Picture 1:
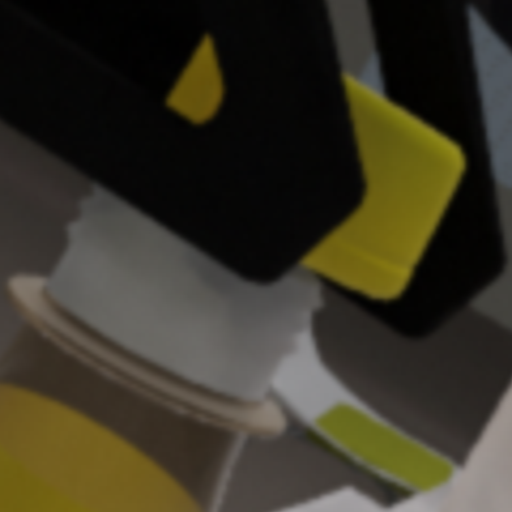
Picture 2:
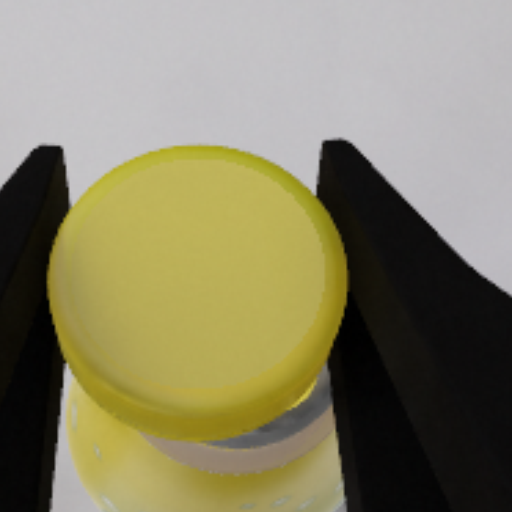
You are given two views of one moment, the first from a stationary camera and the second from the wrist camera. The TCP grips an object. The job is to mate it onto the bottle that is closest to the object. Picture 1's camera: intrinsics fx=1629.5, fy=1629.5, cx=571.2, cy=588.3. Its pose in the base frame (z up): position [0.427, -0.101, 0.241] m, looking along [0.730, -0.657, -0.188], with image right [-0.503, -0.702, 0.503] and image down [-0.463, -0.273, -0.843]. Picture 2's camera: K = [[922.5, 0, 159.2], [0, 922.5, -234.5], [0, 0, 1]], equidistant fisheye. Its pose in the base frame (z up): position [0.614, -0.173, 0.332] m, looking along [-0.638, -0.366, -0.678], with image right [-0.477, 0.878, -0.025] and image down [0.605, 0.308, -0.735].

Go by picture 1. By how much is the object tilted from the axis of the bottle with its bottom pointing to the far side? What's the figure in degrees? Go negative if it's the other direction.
1.1
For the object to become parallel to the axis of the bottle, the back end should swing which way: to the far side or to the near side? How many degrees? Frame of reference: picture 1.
1.1 degrees to the far side
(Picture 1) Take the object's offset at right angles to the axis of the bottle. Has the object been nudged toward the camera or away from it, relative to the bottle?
Away from it
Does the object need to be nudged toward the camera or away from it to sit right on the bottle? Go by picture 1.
Toward it
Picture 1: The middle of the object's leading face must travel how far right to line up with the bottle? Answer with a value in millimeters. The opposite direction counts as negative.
-4.9
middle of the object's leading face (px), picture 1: (270, 227)
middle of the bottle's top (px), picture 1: (218, 226)
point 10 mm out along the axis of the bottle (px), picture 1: (262, 142)
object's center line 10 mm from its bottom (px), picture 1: (315, 145)
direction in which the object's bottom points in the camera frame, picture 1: [-0.52, 0.83, 0.20]
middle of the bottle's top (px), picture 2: (243, 333)
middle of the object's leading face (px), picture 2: (195, 314)
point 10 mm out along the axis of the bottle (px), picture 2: (248, 314)
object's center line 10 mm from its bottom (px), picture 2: (197, 291)
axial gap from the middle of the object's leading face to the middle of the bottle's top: 2.4 mm
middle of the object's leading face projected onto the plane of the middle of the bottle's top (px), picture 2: (195, 318)
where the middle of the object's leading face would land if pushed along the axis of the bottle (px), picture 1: (260, 246)
